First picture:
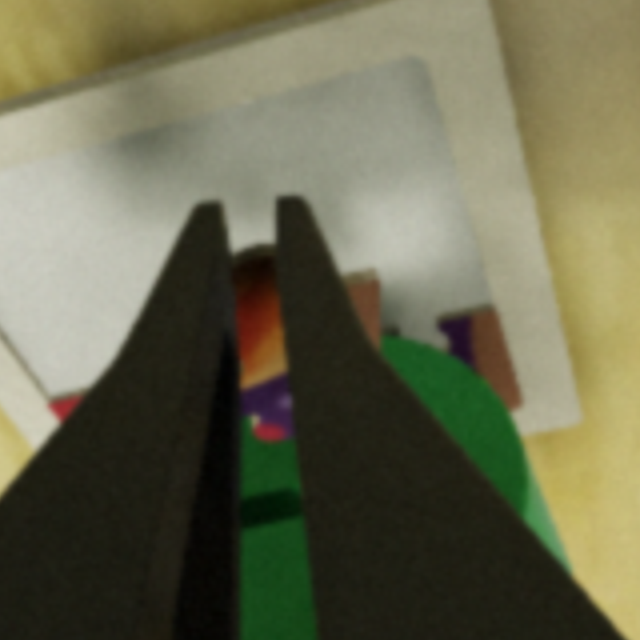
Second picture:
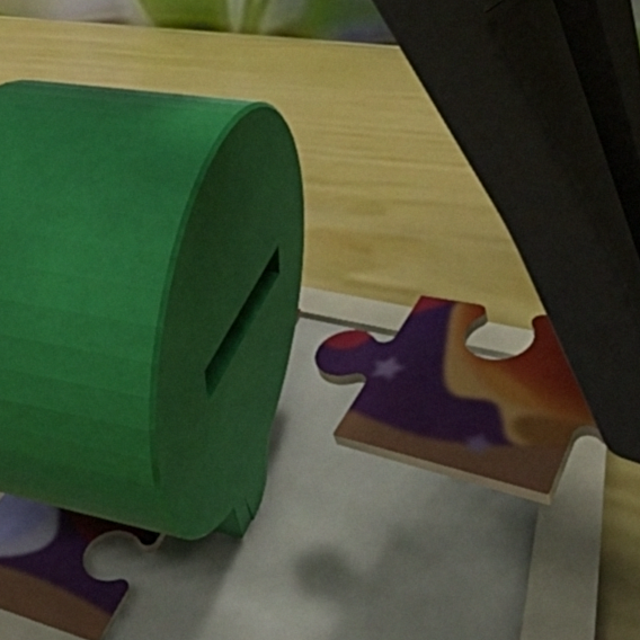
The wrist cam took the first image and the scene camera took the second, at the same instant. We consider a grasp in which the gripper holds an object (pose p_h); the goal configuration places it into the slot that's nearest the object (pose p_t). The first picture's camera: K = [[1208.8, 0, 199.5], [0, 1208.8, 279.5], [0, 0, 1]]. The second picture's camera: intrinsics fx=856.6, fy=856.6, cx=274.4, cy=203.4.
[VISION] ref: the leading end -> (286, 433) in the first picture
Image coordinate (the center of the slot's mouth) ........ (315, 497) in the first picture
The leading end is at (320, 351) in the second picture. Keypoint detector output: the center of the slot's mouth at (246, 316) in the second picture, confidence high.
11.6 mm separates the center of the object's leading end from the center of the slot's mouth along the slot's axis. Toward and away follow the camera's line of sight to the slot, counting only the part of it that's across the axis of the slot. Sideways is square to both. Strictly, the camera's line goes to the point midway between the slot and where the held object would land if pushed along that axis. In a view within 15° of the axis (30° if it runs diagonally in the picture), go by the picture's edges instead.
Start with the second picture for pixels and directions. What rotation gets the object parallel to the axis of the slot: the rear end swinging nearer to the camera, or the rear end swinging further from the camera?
Further
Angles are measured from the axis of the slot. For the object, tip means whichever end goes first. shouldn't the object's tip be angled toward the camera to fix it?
yes
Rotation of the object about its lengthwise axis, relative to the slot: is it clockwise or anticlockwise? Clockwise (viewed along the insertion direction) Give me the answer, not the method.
Anticlockwise
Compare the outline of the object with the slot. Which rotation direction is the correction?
Clockwise
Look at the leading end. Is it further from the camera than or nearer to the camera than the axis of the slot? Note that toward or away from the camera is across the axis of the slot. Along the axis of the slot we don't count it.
Further
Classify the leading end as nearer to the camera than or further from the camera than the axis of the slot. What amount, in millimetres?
3.2 mm further
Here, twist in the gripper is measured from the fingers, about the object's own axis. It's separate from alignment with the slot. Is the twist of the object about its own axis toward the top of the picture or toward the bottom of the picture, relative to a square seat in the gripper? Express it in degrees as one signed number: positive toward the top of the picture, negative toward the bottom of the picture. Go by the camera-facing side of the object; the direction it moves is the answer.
-9
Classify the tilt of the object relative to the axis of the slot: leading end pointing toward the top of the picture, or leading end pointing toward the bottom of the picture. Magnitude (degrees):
2° up
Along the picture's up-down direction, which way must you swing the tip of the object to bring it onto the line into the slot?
Downward
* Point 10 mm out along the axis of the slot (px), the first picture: (293, 463)
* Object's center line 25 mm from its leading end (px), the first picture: (273, 354)
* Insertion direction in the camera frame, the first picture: [0.39, 0.64, 0.66]
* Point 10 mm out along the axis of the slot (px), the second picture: (308, 327)
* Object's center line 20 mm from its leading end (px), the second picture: (441, 376)
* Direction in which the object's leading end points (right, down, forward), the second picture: [-0.81, -0.08, 0.58]
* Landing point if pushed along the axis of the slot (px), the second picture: (248, 338)
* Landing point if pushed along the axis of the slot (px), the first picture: (311, 473)
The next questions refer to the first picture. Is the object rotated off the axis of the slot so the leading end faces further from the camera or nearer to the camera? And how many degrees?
16° further
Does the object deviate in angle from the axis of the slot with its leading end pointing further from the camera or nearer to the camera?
Further
